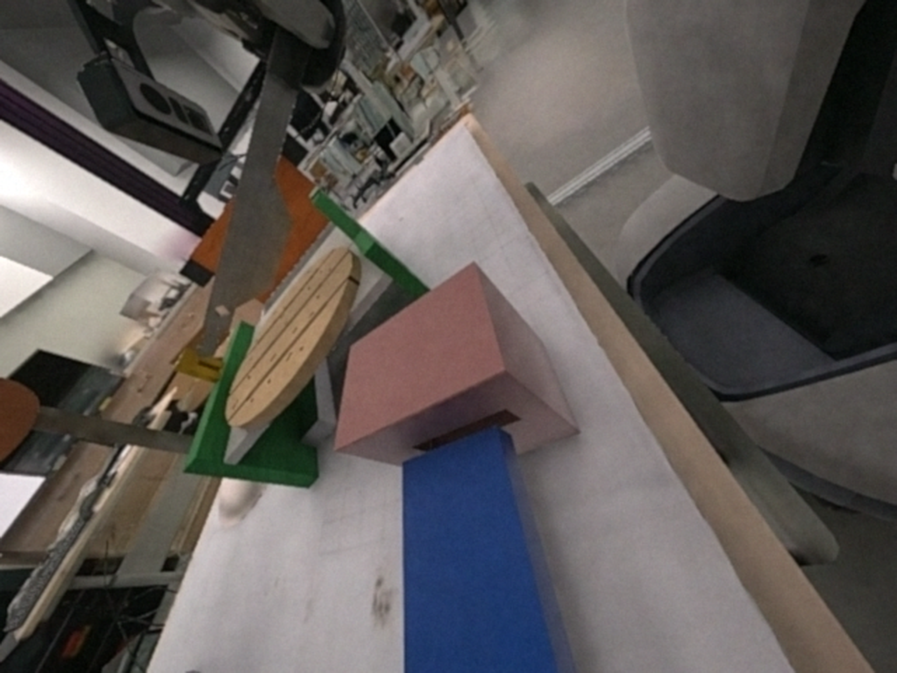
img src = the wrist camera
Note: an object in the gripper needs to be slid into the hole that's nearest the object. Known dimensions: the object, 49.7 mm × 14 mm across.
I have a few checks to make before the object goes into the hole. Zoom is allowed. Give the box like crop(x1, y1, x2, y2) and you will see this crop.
crop(250, 273, 650, 673)
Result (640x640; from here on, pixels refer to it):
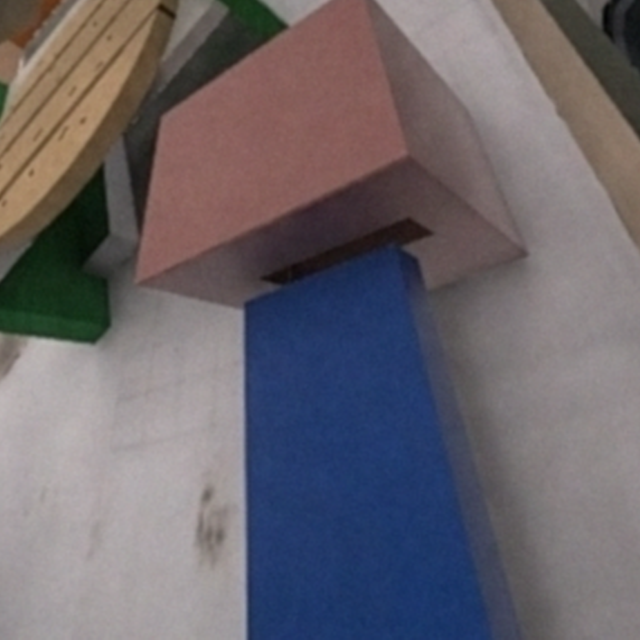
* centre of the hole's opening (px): [342, 257]
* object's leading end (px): [327, 280]
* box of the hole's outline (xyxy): [257, 216, 435, 289]
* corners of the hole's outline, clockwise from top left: [257, 278], [409, 216], [435, 233], [290, 289]
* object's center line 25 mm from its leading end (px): [341, 386]
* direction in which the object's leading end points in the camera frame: [-0.12, -0.74, 0.66]
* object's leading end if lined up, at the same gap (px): [344, 273]
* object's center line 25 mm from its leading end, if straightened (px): [339, 386]
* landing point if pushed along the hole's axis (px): [325, 264]
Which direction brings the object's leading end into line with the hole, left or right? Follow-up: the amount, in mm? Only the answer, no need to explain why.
5.0 mm right
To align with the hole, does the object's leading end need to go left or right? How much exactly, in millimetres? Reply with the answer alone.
5.0 mm right
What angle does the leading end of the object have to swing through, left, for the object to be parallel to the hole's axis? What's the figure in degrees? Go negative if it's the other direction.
-1
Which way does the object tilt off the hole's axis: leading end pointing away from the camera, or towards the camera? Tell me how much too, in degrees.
1° away
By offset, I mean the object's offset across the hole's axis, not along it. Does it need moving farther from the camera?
No.
